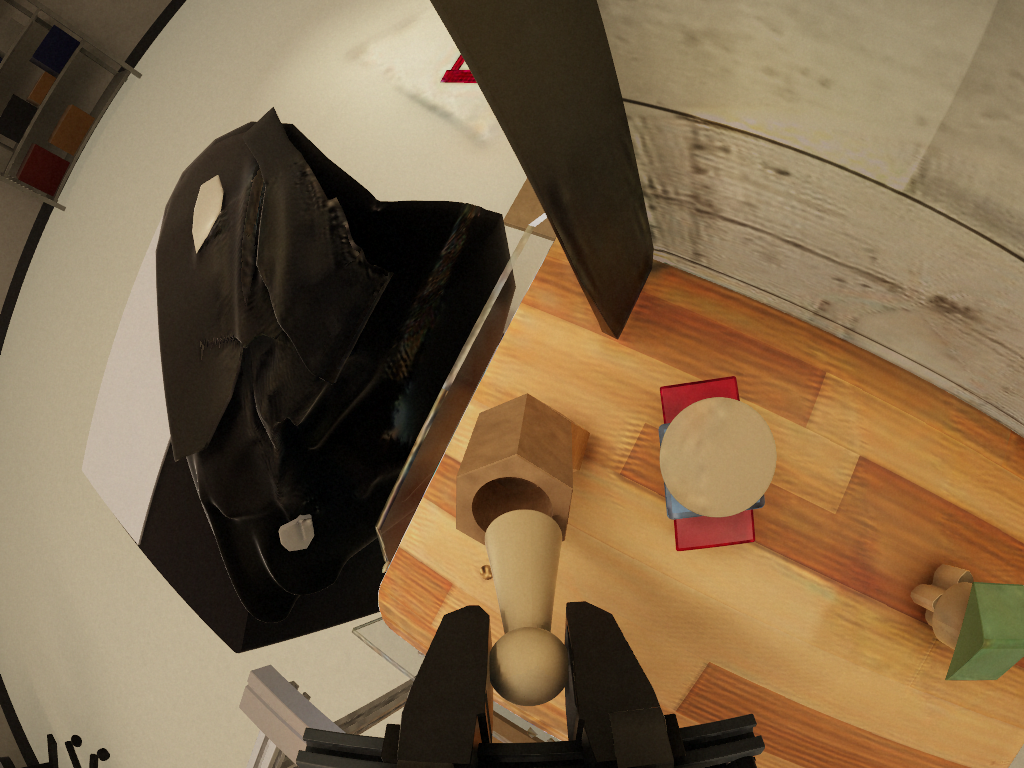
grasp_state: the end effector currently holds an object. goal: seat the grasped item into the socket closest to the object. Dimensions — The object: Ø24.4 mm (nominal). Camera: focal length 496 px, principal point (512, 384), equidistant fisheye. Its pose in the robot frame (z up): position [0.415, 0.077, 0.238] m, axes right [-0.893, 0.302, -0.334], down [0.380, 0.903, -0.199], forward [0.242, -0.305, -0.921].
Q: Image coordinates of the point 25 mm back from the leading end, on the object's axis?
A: (525, 596)
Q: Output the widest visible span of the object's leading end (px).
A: 77
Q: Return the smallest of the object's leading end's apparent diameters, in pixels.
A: 57
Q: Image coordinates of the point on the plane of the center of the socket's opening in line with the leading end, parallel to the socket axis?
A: (525, 519)
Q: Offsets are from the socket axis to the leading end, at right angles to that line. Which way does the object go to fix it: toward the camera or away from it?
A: Toward the camera, 2.7 mm.
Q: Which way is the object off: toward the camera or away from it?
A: Away from the camera, 2.7 mm.
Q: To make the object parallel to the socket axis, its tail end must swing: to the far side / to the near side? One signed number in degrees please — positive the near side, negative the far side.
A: 1
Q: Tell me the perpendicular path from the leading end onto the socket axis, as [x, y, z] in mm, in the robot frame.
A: [2.7, -3.9, 2.8]
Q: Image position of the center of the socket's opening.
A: (512, 511)
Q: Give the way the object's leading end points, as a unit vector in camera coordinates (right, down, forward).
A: [-0.01, -0.39, 0.92]
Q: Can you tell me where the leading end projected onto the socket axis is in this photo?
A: (508, 530)
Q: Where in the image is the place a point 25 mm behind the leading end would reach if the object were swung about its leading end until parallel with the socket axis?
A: (516, 594)
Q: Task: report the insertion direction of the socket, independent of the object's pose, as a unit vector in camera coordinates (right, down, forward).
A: [0.09, -0.37, 0.93]
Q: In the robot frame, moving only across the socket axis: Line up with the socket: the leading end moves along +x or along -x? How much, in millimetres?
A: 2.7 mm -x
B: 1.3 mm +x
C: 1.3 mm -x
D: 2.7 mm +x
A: D
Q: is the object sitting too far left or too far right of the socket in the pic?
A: too far right
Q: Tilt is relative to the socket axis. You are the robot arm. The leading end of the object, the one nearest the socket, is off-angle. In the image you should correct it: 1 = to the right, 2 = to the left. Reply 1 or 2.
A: 1
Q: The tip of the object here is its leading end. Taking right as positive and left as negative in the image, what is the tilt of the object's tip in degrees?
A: -6°
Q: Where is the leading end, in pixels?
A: (523, 538)
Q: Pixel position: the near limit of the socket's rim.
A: (516, 477)
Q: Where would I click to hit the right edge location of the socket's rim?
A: (552, 516)
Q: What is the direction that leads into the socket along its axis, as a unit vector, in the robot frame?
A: [0.00, -0.59, -0.81]
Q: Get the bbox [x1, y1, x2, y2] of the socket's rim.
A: [471, 477, 552, 541]
